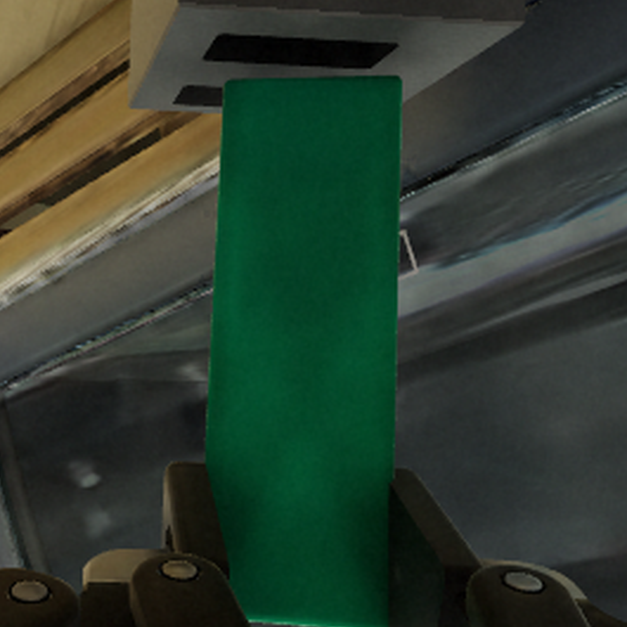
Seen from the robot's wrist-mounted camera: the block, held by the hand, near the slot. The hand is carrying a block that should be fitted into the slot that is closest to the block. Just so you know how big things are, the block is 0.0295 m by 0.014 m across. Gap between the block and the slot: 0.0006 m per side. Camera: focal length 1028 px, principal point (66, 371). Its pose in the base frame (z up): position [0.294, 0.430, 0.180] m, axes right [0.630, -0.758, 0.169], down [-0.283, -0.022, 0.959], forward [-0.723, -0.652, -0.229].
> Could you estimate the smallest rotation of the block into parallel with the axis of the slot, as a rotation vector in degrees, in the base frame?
[8, -6, 2]
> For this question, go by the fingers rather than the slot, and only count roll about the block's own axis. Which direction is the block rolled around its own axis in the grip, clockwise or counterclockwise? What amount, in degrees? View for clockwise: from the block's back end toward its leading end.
11° counterclockwise
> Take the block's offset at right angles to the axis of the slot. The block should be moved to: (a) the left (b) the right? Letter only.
a
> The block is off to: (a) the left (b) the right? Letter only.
b
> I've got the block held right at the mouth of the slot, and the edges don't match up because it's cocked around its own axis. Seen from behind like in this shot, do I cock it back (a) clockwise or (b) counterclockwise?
a
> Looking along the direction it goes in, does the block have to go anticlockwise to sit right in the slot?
No
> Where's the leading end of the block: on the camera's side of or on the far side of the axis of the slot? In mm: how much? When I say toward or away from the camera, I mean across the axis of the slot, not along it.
4 mm to the far side
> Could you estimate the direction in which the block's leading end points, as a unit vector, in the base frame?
[0.21, -0.14, -0.97]
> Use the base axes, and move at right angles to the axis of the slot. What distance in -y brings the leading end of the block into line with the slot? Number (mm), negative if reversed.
-5
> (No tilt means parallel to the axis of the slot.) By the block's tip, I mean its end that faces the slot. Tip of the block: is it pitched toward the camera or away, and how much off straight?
Away, 10°
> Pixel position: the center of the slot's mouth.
(297, 52)
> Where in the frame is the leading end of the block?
(310, 92)
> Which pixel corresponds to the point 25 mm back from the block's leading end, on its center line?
(305, 230)
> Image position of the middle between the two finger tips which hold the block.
(283, 517)
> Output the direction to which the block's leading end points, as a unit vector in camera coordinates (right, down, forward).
[0.07, -0.98, 0.16]
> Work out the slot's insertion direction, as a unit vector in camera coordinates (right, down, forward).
[0.04, -1.00, -0.01]
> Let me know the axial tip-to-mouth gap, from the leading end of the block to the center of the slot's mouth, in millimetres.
6
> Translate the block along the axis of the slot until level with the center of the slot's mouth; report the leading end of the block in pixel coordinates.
(312, 59)
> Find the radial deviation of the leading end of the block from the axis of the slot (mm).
5
